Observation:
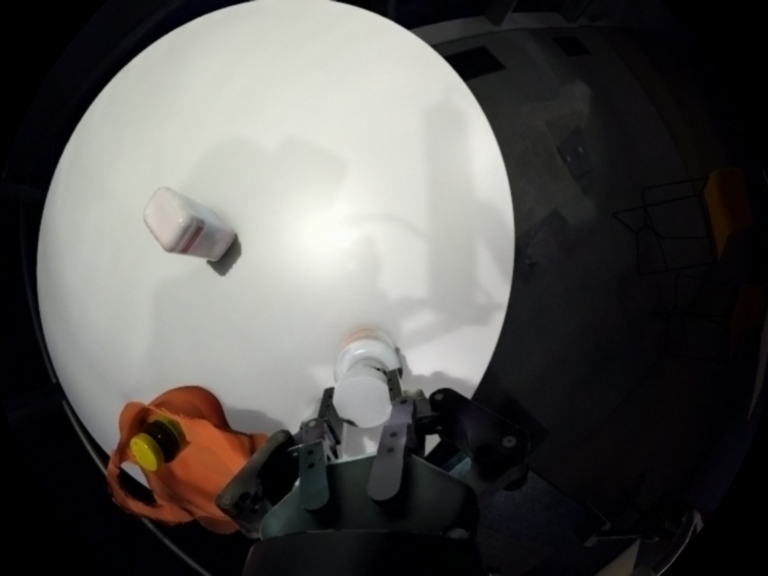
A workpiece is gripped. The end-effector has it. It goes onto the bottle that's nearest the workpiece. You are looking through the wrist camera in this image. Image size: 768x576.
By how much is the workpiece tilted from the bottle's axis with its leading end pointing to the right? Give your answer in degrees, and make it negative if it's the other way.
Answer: 0

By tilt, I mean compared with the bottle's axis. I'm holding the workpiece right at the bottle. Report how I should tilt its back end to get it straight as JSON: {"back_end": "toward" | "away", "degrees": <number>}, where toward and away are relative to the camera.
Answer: {"back_end": "toward", "degrees": 9}
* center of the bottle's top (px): [368, 384]
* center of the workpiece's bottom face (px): [364, 390]
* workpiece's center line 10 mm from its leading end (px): [364, 398]
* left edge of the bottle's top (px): [345, 383]
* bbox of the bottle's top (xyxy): [346, 363, 390, 403]
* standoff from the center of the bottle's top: 13.8 mm
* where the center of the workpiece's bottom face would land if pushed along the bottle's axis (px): [364, 383]
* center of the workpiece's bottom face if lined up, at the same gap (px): [368, 391]
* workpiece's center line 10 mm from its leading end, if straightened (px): [364, 396]
